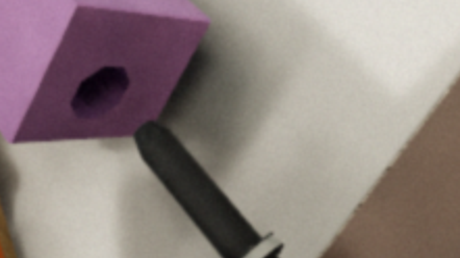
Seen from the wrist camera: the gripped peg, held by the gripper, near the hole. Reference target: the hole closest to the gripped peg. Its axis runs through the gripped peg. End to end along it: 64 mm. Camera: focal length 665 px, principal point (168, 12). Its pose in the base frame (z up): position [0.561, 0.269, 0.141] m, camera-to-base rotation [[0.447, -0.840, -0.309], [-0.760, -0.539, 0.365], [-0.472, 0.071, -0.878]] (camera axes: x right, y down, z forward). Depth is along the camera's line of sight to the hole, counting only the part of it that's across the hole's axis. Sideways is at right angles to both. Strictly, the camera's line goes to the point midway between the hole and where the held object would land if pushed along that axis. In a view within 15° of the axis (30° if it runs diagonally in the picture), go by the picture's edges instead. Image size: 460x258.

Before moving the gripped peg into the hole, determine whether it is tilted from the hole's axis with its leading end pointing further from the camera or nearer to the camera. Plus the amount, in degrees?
13° nearer
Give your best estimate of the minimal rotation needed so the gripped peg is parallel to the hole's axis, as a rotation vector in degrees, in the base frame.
[-10, 2, 8]
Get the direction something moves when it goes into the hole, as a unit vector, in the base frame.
[0.00, 0.95, -0.30]
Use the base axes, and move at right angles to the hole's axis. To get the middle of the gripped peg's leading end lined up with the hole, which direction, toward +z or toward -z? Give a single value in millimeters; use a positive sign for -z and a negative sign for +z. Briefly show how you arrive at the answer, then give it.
Move to the right ≈ -1.6 mm, along [0.83, -0.17, -0.53]
Move further from the camera ≈ -1.7 mm, along [-0.56, -0.25, -0.79]
z: -1.6 × -0.53 + -1.7 × -0.79 = 2.2 mm
=> -2.2
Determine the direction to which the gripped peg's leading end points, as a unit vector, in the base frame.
[0.14, 0.98, -0.13]
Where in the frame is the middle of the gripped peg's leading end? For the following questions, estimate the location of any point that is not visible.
(142, 128)
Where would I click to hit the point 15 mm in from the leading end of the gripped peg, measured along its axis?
(194, 190)
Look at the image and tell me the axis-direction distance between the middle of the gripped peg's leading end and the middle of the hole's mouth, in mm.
11.3
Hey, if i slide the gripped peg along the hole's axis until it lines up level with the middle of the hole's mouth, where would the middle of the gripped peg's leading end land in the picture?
(110, 91)
